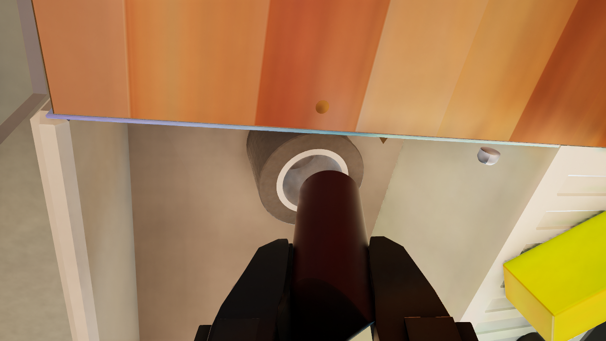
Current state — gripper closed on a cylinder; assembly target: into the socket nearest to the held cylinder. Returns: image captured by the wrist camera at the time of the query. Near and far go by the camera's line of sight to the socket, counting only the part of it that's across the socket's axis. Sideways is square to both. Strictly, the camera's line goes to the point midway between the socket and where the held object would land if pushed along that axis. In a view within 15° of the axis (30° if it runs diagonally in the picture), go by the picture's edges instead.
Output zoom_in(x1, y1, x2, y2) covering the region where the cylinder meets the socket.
zoom_in(190, 11, 520, 341)
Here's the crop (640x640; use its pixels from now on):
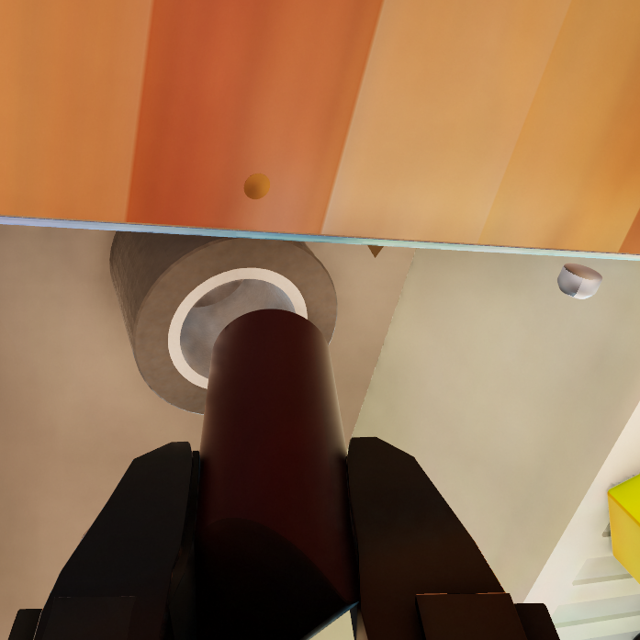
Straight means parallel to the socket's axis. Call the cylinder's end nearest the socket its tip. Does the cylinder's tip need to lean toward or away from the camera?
It needs to lean toward the camera.
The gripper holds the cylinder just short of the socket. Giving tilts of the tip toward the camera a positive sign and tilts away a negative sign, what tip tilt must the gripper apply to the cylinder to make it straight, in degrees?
+12°
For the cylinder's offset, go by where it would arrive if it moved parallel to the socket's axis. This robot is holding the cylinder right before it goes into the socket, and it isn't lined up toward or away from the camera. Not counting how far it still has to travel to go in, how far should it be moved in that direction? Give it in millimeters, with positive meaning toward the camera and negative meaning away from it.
-2.8 mm
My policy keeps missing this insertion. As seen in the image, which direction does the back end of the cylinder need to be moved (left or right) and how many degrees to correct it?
Right, 15 degrees
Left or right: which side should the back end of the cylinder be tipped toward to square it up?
Right
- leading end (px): [270, 360]
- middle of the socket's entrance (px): [239, 332]
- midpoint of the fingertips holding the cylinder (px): [273, 471]
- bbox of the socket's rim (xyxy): [179, 278, 296, 382]
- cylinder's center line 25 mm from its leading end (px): [272, 426]
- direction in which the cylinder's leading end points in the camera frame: [0.05, -0.46, 0.89]
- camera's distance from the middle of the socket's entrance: 17.6 cm
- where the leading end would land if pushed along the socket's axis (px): [246, 318]
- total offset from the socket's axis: 4.4 mm
